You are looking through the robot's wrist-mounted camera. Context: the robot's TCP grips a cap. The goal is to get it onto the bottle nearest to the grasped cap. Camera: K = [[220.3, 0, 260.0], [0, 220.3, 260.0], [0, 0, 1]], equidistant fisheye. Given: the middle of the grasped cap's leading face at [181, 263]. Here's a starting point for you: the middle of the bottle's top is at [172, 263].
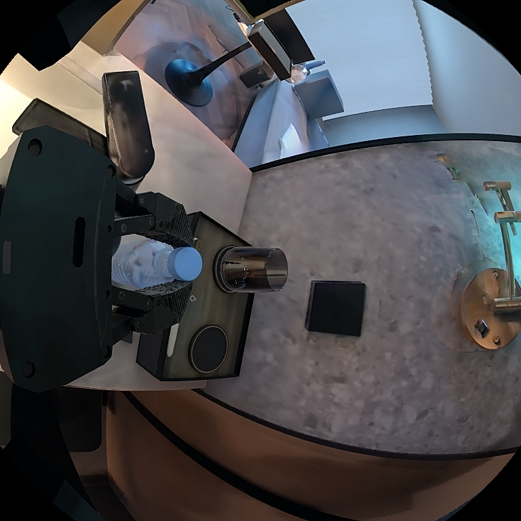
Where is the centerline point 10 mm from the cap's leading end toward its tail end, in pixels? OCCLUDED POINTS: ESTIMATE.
[186, 263]
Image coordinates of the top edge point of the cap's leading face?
[181, 247]
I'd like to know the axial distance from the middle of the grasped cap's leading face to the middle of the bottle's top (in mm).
15.2 mm
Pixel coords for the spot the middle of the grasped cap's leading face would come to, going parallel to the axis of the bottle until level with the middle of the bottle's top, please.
[172, 263]
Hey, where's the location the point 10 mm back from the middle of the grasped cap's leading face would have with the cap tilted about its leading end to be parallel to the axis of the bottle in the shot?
[187, 263]
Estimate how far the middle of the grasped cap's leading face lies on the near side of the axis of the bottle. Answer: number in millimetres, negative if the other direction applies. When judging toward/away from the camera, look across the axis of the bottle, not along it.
0.3
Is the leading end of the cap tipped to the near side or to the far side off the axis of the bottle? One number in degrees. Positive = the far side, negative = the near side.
3
